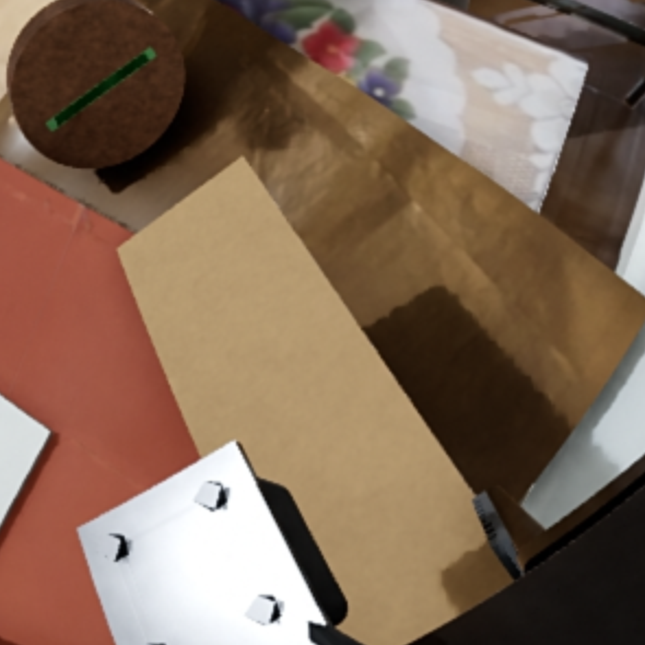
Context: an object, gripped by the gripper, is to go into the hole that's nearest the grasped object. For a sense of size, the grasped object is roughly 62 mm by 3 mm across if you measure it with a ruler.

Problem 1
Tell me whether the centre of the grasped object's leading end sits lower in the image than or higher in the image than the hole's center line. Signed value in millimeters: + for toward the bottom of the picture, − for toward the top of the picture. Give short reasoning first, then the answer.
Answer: Leading end at (180, 204), hole at (100, 89)
Gap along the axis ≈ 134.7 mm
Pushed straight in, it lands at (96, 81)
Its miss has a component of 8.8 px toward the top of the picture
Scale that way ≈ 1.62 px/mm
Offset = 8.8 / 1.62 = 5.4 mm
Answer: -5.4

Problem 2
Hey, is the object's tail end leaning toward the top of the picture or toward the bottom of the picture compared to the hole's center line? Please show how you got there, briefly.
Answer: Leading end at (180, 204)
50 mm back along its center line: (228, 298)
If it were straight, that would be at (234, 282)
The difference has a component of 14.8 px toward the bottom of the picture
At about 2.21 px/mm, that's 14.8 / 2.21 = 6.7 mm
Its tail end leans asin(6.7 / 50) = 8° that way, so its leading end points toward the top of the picture
Answer: Down

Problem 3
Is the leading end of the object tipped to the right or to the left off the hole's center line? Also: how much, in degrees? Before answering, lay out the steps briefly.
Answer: Leading end at (180, 204)
50 mm back along its center line: (228, 298)
If it were straight, that would be at (234, 282)
The difference has a component of 6.0 px to the left
At about 2.88 px/mm, that's 6.0 / 2.88 = 2.1 mm
Its tail end leans asin(2.1 / 50) = 2° that way, so its leading end points to the right
Answer: 2 degrees right

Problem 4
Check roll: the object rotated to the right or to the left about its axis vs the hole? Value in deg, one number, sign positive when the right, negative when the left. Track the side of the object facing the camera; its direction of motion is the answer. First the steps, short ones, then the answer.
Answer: Across its leading end, its midline runs from (118, 250) to (244, 157)
Matched to the hole, that would run from (114, 247) to (247, 161)
So it's rolled about 5° to the left
Answer: -5
